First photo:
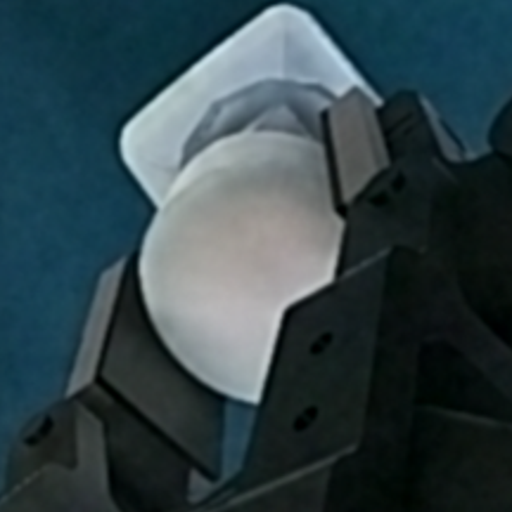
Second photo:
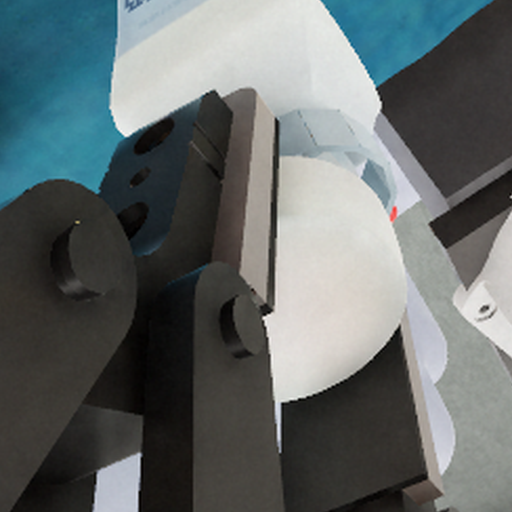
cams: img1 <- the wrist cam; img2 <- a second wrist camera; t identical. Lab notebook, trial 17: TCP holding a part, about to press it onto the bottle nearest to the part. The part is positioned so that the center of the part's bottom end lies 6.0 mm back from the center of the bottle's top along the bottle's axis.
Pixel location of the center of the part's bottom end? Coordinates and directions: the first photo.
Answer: (276,248)
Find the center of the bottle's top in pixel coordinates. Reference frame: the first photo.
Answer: (282,183)
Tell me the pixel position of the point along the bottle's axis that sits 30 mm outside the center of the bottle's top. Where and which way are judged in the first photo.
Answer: (280,212)
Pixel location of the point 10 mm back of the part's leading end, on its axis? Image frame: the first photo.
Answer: (268,274)
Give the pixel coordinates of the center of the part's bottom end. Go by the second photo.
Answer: (278,245)
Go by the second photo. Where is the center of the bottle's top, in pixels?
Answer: (316,216)
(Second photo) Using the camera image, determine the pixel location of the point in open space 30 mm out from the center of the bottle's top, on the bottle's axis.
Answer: (387,371)
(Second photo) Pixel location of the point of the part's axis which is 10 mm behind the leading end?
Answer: (285,292)
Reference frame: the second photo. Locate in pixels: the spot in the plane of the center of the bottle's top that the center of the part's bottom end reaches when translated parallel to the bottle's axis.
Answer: (268,218)
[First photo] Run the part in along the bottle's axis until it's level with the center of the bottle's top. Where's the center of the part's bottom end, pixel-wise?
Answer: (277,241)
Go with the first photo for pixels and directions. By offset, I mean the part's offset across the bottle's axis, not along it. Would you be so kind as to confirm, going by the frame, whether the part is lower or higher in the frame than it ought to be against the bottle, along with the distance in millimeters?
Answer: Lower, 9 mm
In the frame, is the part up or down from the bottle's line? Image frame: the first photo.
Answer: It's down from the line in the frame.
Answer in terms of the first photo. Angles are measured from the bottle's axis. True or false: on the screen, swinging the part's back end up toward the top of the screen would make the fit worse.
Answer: False
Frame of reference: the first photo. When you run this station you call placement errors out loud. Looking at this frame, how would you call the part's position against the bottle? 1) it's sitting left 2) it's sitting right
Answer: 1
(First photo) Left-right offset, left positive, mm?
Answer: 1 mm
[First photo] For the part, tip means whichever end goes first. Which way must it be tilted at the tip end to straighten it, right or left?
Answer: left
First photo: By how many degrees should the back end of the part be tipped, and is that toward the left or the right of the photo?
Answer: 5.2°, toward the right.
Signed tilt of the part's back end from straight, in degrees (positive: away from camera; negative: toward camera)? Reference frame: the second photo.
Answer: -9.5°
